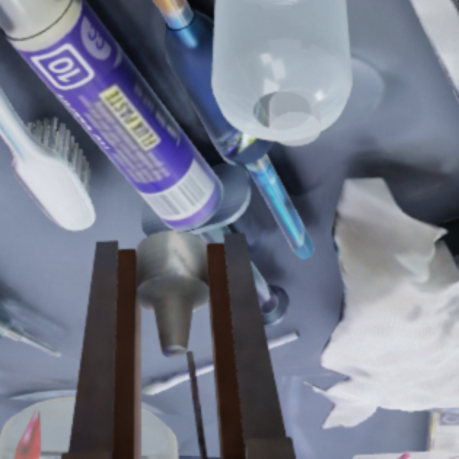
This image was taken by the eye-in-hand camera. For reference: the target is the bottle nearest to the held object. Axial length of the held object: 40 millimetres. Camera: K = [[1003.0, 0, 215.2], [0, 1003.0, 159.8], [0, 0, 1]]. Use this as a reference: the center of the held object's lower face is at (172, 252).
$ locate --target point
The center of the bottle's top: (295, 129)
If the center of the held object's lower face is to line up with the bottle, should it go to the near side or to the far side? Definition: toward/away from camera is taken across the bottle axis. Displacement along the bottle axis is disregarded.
near side

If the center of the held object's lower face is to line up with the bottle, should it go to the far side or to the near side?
near side

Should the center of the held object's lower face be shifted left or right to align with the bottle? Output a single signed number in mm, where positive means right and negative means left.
22

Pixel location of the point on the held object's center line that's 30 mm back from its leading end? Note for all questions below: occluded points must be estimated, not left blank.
(175, 409)

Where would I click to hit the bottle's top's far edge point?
(294, 146)

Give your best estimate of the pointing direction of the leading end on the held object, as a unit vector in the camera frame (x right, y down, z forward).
[-0.04, -0.76, 0.64]

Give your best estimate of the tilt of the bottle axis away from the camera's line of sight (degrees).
48°

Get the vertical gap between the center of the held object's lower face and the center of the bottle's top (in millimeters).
24 mm

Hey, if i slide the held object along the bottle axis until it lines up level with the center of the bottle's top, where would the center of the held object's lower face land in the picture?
(177, 150)

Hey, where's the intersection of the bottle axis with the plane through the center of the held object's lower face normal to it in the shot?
(300, 232)
